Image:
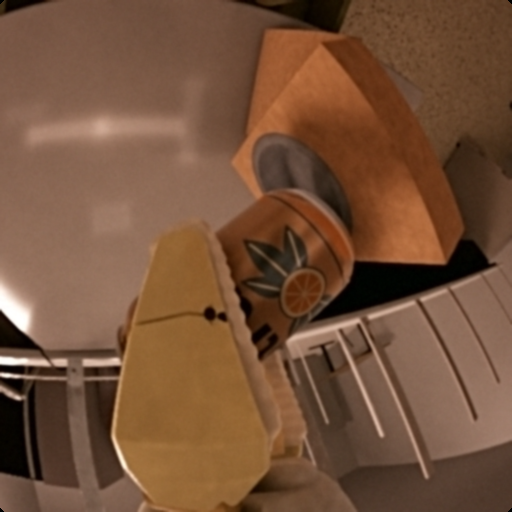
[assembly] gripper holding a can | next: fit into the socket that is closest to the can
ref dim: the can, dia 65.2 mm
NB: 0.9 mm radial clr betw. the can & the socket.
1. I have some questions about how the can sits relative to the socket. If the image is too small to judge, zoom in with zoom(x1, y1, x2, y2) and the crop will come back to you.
zoom(160, 80, 440, 360)
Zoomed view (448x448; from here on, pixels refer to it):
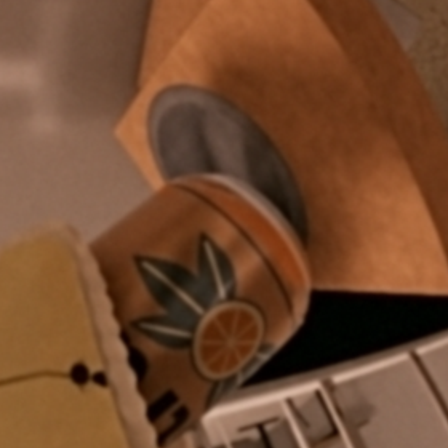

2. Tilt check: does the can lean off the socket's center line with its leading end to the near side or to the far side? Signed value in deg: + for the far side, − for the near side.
-4

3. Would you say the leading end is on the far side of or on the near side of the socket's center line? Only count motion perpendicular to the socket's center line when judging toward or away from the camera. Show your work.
Leading end at [253, 238], socket at [217, 186]
Gap along the axis ≈ 5.0 mm
Pushed straight in, it lands at [262, 230]
Its miss has a component of 7.8 px to the near side
Scale that way ≈ 1.41 px/mm
Offset = 7.8 / 1.41 = 5.5 mm
Final answer: Near side

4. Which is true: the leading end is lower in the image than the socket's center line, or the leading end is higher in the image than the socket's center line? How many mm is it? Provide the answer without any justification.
22.3 mm lower

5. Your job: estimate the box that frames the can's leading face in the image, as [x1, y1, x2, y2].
[200, 172, 313, 297]

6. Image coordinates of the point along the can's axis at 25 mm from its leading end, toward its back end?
[200, 283]

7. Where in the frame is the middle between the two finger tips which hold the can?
[112, 324]

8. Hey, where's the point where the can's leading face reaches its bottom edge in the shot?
[298, 298]

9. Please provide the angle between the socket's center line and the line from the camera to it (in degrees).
60

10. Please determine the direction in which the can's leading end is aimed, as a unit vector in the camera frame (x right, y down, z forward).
[0.76, -0.63, 0.17]

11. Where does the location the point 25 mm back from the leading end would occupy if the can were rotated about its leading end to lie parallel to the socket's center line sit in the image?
[201, 282]

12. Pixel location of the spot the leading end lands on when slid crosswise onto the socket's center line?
[208, 193]
